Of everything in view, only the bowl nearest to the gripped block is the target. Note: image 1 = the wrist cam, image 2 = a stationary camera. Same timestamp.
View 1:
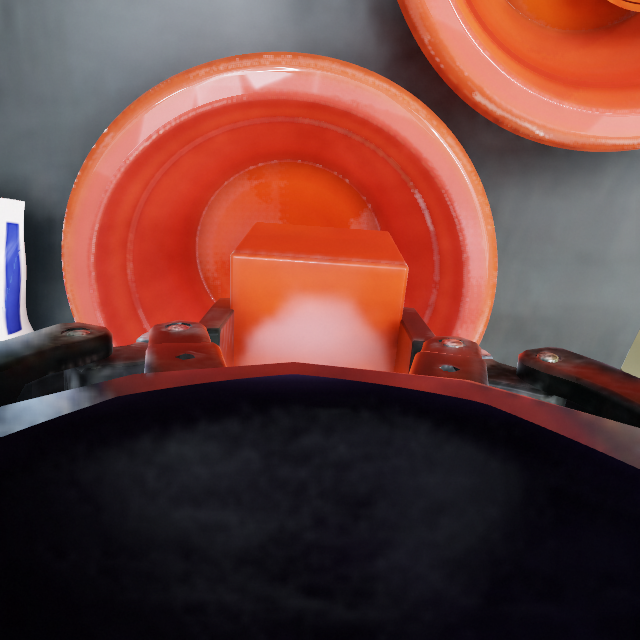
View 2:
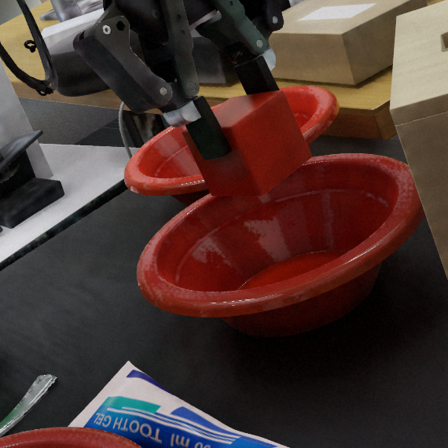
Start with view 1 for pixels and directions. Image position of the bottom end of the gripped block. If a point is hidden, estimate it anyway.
(317, 291)

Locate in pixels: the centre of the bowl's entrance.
(280, 296)

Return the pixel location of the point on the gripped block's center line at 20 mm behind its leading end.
(316, 310)

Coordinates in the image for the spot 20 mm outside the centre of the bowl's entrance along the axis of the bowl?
(275, 317)

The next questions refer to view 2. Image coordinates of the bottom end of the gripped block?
(261, 177)

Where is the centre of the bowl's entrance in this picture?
(272, 222)

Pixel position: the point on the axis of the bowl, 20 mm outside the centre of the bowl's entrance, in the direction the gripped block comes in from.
(260, 193)

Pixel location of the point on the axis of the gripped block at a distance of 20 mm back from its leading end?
(248, 148)

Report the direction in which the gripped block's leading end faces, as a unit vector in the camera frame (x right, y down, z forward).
[0.45, 0.86, 0.24]

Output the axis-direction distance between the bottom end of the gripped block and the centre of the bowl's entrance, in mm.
22

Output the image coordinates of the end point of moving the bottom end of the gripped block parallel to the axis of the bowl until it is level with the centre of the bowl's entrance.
(273, 208)

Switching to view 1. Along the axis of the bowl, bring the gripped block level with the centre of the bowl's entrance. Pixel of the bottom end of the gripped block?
(318, 270)

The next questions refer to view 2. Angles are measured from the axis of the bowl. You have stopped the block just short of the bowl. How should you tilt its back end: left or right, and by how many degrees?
Right, 3°

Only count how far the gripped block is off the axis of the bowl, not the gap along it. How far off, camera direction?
19 mm too far from the camera.

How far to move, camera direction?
19 mm toward the camera.

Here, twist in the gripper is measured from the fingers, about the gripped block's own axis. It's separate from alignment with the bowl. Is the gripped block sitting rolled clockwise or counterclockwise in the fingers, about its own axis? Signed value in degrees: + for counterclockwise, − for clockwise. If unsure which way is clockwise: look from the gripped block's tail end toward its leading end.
-1

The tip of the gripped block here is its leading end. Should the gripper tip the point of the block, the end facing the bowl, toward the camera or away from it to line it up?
Away from it

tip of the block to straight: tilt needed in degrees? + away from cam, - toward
+3°

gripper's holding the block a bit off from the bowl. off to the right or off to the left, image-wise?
to the right

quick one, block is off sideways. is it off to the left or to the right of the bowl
to the right

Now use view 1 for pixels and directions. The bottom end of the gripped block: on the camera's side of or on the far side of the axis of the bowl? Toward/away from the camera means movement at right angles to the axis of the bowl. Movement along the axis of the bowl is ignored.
Camera's side

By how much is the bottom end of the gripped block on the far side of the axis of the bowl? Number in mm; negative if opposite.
-13

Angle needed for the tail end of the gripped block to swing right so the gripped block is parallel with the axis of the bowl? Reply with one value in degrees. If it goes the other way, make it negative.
+1
